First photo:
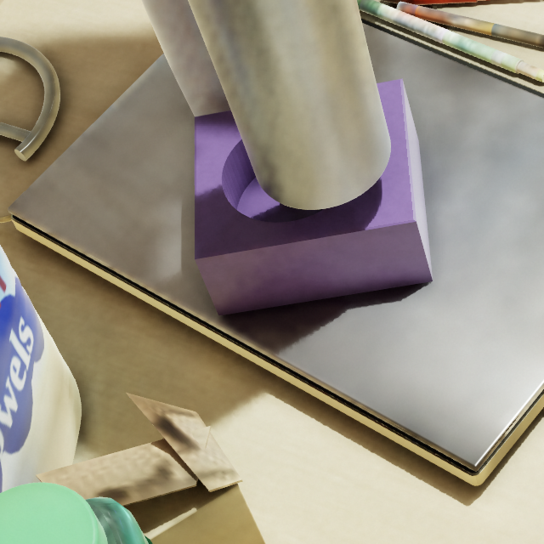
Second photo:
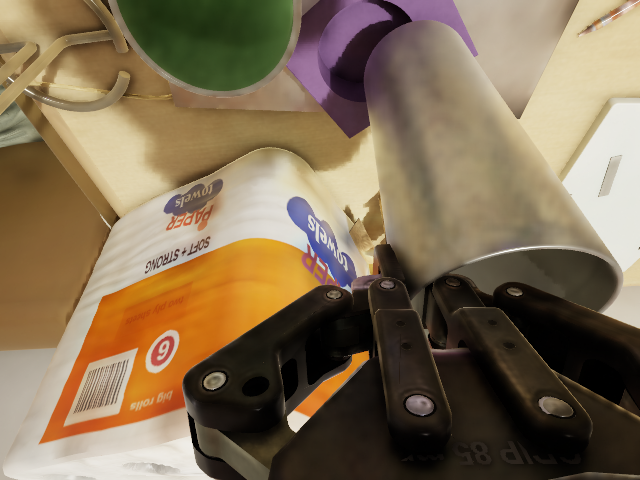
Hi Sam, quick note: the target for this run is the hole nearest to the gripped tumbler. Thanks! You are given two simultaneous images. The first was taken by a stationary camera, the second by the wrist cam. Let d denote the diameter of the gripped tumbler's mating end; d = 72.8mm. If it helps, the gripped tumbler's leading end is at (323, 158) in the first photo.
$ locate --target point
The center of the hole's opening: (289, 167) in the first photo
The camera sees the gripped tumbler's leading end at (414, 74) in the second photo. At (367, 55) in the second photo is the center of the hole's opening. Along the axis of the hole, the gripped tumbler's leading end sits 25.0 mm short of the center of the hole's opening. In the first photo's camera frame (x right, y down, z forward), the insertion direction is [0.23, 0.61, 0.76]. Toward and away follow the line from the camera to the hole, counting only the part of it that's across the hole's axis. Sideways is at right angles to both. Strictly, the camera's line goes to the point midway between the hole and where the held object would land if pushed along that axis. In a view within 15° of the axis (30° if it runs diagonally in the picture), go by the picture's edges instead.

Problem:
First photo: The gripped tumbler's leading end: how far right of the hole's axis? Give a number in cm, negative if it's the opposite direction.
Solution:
+1.85
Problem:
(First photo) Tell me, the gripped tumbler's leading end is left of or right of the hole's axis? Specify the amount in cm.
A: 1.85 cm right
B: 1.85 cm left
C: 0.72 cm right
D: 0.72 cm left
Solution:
A
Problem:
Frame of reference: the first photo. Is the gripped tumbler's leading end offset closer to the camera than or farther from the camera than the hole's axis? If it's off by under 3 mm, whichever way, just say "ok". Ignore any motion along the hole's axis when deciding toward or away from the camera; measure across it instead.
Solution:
closer
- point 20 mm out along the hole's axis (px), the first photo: (281, 143)
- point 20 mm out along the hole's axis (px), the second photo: (370, 68)
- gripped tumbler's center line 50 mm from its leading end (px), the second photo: (428, 112)
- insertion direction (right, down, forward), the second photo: [-0.02, -0.76, 0.64]
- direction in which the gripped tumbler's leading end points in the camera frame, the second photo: [-0.02, -0.76, 0.65]
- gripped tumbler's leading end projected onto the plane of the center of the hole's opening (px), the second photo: (408, 57)
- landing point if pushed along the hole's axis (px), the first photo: (333, 189)
